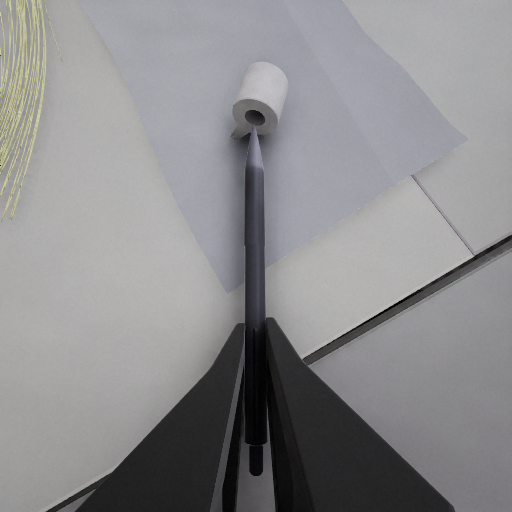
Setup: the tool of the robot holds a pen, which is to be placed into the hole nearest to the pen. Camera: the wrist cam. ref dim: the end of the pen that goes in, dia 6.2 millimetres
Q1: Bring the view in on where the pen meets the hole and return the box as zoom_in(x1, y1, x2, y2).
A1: zoom_in(190, 90, 300, 200)
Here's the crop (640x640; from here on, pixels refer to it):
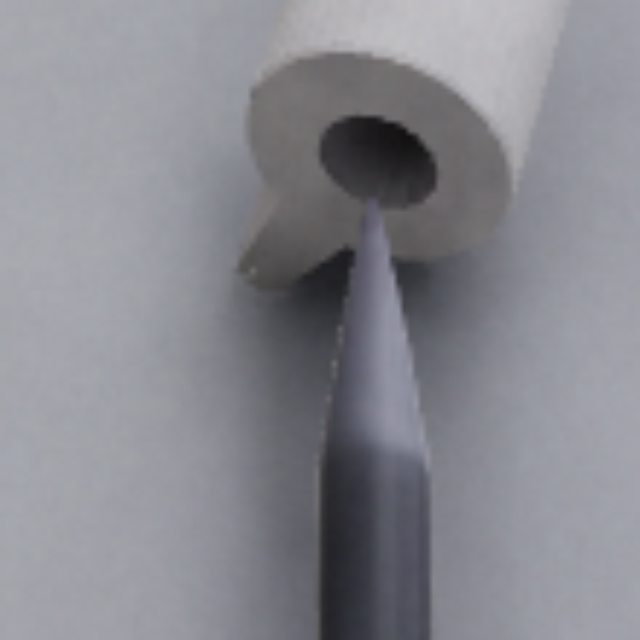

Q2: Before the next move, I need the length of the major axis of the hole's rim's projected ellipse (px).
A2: 126 px

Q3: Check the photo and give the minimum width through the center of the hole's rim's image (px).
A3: 85 px

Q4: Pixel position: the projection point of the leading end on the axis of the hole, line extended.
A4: (372, 182)

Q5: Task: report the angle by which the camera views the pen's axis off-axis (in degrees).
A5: 50°

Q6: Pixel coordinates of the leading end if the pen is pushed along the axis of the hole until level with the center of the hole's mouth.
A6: (377, 181)

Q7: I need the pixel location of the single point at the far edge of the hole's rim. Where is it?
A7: (365, 203)

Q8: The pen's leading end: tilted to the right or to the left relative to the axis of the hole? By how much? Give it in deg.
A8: left, 15°

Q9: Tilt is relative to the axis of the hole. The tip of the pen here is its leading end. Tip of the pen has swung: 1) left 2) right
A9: 1

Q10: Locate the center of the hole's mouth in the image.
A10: (378, 163)

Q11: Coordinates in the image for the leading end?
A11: (371, 200)

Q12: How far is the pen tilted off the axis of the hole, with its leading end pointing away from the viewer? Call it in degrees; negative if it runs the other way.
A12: 3

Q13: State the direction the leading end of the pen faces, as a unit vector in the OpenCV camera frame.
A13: [-0.01, -0.96, 0.27]

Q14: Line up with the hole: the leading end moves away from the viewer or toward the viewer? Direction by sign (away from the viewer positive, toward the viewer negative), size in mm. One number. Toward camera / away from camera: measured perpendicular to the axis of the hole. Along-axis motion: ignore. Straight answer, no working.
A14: -2

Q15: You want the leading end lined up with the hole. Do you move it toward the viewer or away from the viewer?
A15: toward

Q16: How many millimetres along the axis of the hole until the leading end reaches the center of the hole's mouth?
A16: 2 mm
